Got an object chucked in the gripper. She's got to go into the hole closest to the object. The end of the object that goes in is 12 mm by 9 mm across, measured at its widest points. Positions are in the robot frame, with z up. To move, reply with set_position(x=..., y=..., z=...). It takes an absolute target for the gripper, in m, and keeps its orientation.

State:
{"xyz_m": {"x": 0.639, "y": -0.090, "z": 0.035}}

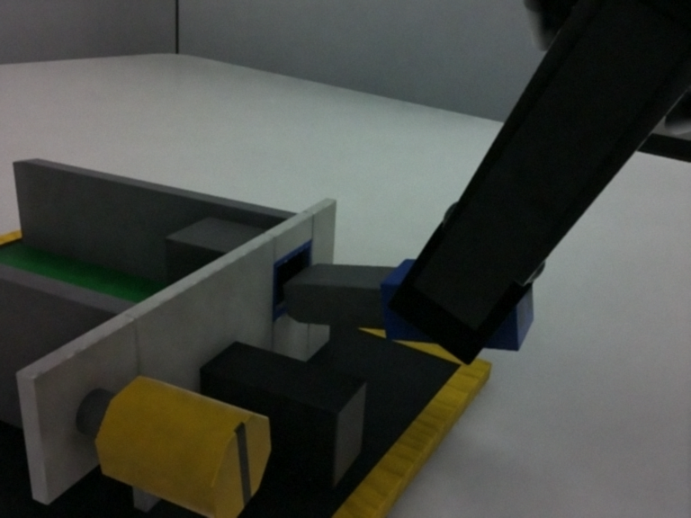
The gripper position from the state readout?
{"x": 0.639, "y": -0.090, "z": 0.035}
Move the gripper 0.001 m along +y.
set_position(x=0.639, y=-0.089, z=0.035)
